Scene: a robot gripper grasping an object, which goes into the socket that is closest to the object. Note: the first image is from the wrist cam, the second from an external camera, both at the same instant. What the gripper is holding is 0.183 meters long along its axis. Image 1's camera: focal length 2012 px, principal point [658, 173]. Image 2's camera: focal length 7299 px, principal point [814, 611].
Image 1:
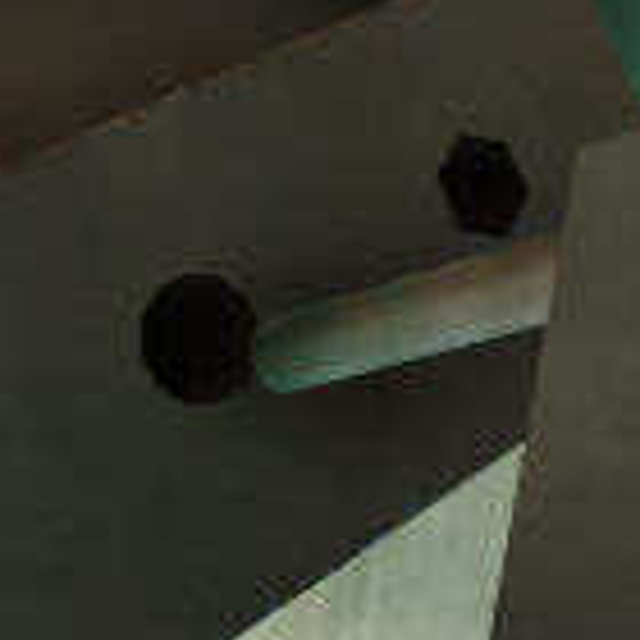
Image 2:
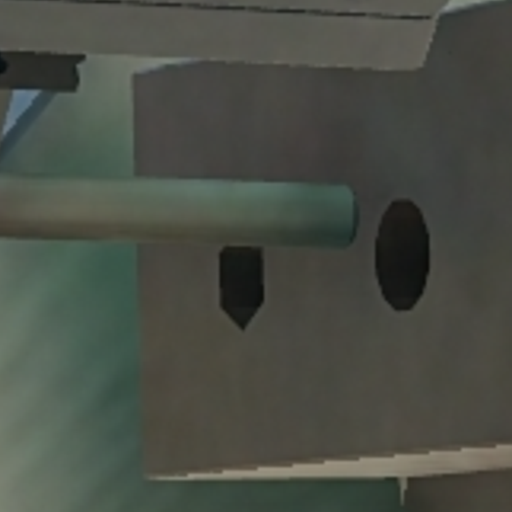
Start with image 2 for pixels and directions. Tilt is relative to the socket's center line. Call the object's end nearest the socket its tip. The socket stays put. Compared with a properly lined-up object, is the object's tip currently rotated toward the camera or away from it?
The tip is rotated 13° toward the camera.
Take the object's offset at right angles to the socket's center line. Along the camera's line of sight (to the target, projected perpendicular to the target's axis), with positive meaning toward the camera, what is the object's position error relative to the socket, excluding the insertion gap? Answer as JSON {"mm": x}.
{"mm": -3.5}
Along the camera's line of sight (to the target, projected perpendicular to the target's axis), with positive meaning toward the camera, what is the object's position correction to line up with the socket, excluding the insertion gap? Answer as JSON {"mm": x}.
{"mm": 3.5}
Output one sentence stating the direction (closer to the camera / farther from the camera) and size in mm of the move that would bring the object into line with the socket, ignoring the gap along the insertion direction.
Move it 3.5 mm closer to the camera.
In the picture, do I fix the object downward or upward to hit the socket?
Fix it downward in the picture.
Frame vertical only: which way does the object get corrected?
Toward the bottom
